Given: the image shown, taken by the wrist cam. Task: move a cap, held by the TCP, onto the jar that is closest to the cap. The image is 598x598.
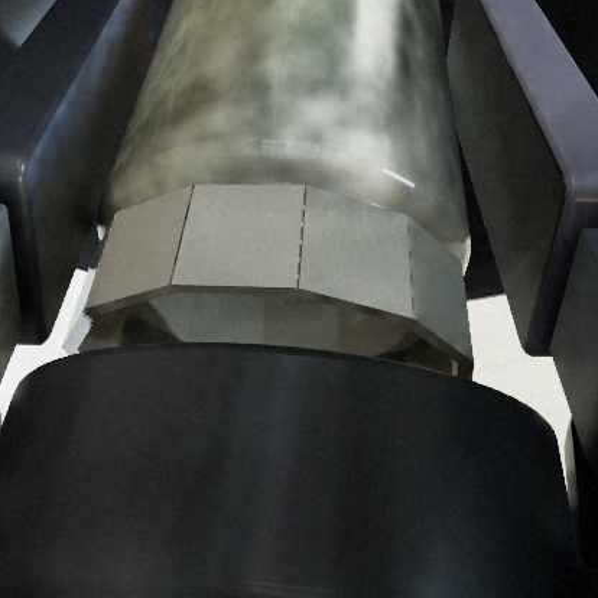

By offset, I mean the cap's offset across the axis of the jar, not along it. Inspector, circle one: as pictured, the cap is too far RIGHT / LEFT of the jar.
Right
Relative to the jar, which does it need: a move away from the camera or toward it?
away
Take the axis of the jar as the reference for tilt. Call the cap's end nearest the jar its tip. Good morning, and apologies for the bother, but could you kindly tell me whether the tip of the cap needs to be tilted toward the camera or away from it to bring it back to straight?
Away
